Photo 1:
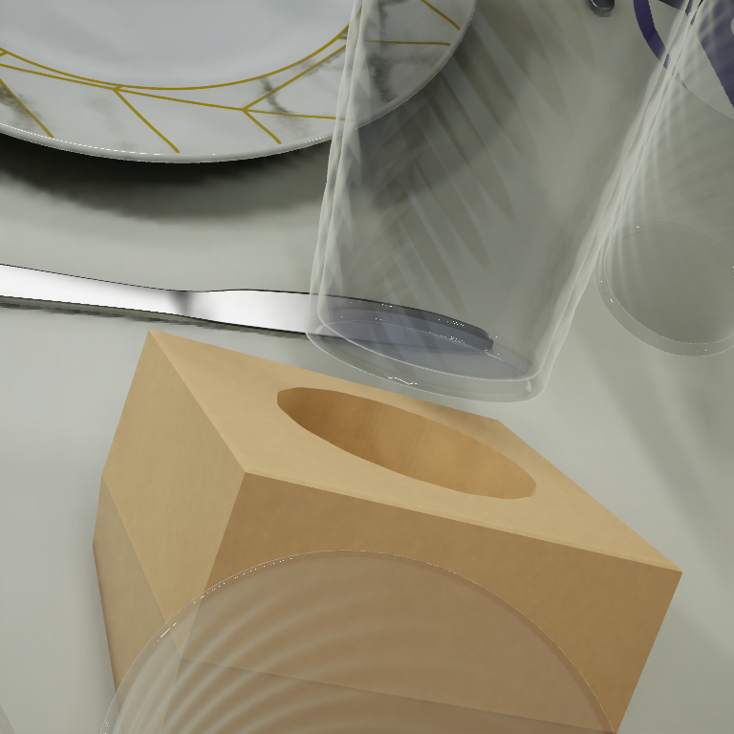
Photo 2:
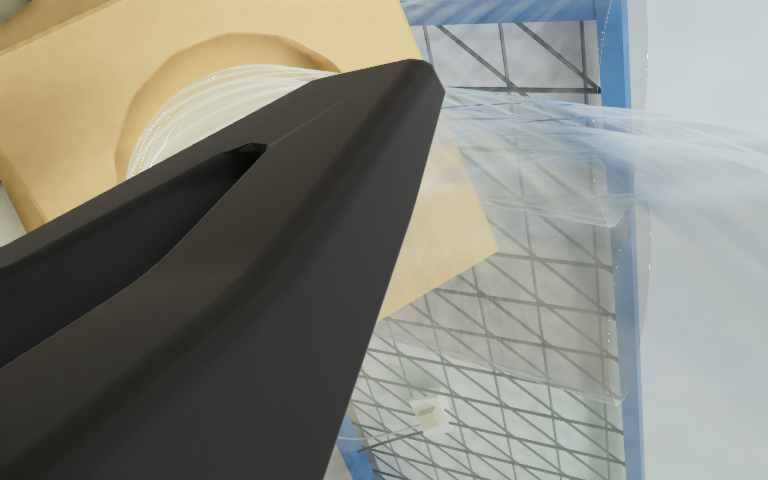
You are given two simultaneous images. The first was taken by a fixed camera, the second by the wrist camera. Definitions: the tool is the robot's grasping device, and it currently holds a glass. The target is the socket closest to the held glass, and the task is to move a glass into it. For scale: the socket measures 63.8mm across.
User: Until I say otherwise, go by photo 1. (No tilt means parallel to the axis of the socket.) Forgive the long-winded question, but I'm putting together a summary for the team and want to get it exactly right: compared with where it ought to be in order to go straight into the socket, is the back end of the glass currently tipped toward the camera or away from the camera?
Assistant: Toward
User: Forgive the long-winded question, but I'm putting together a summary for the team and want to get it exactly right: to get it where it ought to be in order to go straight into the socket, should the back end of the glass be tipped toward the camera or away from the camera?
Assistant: Away
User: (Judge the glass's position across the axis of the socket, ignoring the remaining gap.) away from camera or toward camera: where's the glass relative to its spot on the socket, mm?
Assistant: away from camera, 2 mm
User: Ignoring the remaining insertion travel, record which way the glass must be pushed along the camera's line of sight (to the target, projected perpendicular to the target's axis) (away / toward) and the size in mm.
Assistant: Toward, 2 mm
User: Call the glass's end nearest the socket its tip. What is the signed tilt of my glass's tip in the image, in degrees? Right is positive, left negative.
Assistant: 5°
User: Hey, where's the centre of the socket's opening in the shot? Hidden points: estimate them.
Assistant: (407, 440)
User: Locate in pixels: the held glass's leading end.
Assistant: (423, 359)
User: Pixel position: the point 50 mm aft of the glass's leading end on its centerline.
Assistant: (480, 148)
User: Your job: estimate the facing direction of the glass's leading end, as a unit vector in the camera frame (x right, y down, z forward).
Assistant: [-0.24, 0.94, 0.25]
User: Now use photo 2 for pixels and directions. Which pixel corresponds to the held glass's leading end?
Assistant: (259, 195)
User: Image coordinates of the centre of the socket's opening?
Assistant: (253, 168)
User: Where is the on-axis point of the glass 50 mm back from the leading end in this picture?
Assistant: (339, 279)
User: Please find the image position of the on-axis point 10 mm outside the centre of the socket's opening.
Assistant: (261, 175)
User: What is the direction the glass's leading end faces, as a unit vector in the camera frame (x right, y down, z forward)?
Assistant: [-0.40, -0.33, 0.86]
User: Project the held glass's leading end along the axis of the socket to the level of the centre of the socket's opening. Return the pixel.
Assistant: (245, 179)
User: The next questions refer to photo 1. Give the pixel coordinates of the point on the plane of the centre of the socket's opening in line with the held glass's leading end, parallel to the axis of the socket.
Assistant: (396, 434)
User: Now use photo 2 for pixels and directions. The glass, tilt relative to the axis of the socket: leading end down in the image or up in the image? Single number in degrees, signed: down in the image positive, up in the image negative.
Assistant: -5
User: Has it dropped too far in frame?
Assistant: Yes
